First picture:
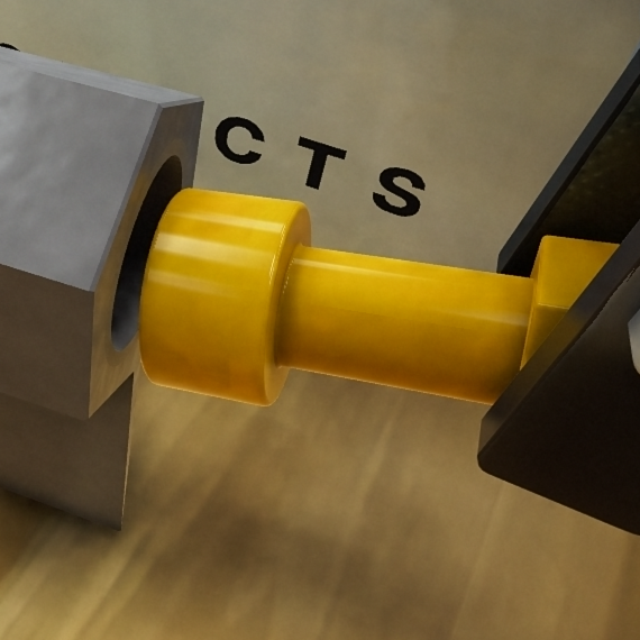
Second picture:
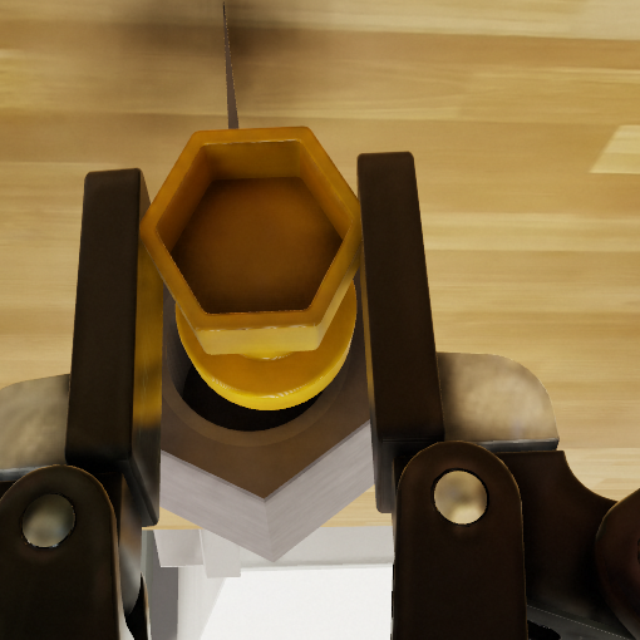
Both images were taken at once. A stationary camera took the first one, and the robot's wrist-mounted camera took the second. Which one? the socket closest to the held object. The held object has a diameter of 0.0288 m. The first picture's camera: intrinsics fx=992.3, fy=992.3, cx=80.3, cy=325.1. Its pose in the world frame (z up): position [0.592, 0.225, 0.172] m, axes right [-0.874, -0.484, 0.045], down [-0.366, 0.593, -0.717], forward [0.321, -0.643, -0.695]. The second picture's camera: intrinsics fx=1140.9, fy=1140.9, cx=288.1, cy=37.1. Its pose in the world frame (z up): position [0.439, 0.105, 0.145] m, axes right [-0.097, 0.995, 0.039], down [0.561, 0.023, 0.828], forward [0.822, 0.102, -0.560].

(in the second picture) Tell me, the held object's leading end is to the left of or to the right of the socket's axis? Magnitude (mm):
Right, 3 mm
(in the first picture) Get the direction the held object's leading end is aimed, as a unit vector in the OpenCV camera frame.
[-0.92, -0.17, 0.36]
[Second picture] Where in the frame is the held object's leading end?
(268, 323)
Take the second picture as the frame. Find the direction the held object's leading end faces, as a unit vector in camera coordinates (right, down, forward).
[0.01, 0.41, 0.91]
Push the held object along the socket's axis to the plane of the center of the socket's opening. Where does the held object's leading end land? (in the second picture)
(269, 332)
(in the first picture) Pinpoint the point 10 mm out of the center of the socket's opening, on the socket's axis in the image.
(213, 273)
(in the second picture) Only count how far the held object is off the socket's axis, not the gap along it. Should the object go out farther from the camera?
No
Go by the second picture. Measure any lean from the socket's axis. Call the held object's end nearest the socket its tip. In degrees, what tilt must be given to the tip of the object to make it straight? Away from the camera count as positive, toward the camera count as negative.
-10°
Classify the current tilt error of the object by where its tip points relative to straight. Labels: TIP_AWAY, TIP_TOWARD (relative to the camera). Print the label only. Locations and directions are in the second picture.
TIP_AWAY
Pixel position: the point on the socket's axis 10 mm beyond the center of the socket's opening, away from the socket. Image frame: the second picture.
(248, 323)
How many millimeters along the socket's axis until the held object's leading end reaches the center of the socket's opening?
5 mm
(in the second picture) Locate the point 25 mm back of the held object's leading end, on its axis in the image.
(264, 293)
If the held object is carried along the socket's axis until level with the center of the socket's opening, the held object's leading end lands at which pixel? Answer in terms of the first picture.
(139, 277)
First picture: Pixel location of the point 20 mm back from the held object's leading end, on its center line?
(308, 309)
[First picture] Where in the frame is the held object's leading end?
(171, 286)
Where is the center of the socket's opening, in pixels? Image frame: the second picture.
(251, 343)
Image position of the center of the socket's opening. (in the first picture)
(148, 254)
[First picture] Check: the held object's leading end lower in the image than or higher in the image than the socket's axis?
Lower
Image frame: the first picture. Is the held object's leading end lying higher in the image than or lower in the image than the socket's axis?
Lower
